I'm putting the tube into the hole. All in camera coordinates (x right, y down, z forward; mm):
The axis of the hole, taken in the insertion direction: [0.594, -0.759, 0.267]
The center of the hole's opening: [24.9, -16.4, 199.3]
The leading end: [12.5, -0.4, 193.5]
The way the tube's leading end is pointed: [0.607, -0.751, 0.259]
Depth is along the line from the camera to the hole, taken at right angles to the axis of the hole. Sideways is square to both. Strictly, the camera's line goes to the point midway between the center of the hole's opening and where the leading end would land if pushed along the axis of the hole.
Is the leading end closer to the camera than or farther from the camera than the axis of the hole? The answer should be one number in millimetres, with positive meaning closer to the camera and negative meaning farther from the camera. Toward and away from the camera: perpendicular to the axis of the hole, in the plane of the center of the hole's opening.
+0.2
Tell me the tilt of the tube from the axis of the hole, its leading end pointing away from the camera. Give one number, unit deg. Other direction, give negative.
0
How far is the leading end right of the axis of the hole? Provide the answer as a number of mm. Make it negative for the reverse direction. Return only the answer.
+0.1
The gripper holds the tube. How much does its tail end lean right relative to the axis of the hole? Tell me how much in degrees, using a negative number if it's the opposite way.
-1
